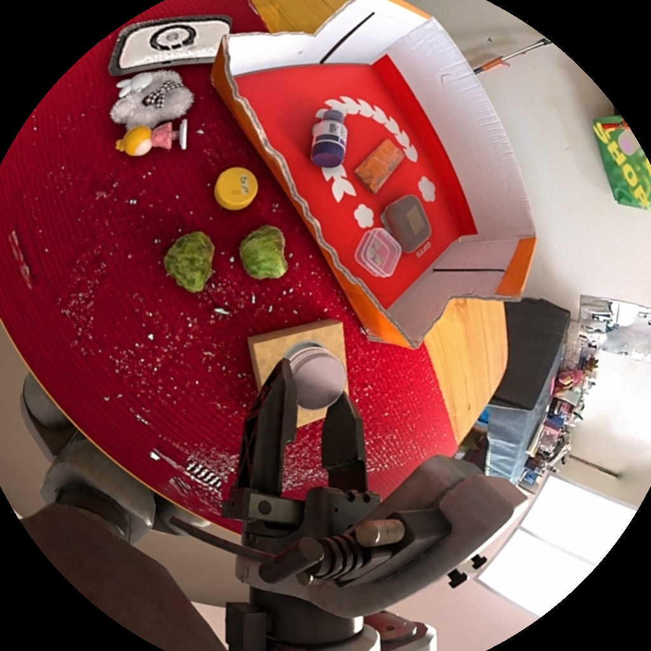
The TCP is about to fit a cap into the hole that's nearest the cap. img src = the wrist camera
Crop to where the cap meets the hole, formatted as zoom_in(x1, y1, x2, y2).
zoom_in(190, 330, 350, 490)
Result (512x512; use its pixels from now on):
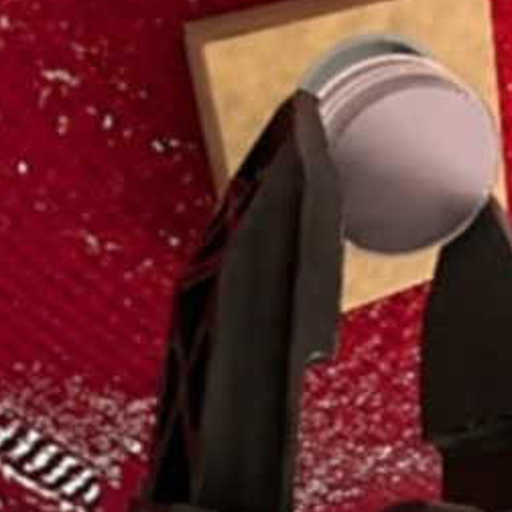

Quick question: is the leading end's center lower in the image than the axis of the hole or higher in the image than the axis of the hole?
Higher

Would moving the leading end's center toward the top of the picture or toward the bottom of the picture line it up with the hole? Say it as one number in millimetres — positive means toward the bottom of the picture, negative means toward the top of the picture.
9

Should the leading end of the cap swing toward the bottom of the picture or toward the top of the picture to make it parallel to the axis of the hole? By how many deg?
4 deg down

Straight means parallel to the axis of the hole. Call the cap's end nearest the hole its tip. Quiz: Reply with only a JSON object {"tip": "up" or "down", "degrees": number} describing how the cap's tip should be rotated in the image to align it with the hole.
{"tip": "down", "degrees": 4}

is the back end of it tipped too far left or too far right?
left

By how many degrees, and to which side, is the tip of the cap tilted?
4° to the right

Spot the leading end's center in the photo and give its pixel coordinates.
(385, 144)

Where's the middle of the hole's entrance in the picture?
(372, 120)

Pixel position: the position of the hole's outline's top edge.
(370, 39)

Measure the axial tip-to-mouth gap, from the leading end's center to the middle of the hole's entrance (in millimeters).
36

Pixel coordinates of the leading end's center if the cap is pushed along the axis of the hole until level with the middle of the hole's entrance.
(319, 94)

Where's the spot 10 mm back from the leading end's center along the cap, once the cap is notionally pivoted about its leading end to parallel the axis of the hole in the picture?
(408, 162)
